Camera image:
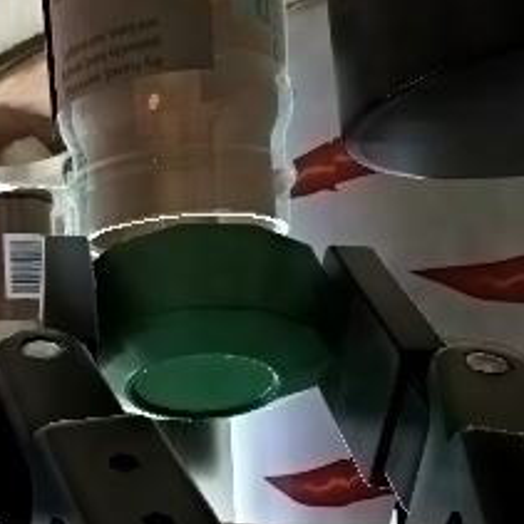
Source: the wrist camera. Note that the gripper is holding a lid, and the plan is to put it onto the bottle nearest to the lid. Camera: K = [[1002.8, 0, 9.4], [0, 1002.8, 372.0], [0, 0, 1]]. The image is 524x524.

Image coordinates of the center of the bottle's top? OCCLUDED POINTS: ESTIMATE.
(182, 239)
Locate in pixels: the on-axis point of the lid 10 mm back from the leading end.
(200, 346)
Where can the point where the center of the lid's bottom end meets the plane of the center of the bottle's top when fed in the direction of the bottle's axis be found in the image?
(193, 238)
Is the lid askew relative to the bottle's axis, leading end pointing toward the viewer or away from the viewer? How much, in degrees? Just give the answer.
21° away
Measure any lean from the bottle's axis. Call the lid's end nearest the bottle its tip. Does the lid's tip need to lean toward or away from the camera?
It needs to lean toward the camera.
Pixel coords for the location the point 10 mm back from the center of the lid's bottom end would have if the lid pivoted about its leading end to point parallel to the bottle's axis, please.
(201, 353)
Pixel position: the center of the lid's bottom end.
(197, 292)
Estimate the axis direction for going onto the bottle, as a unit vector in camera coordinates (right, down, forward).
[-0.05, -0.99, 0.09]
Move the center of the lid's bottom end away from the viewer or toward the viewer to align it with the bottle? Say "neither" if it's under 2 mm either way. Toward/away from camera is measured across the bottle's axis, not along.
neither
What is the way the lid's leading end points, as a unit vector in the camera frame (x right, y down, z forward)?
[0.03, -0.90, 0.44]
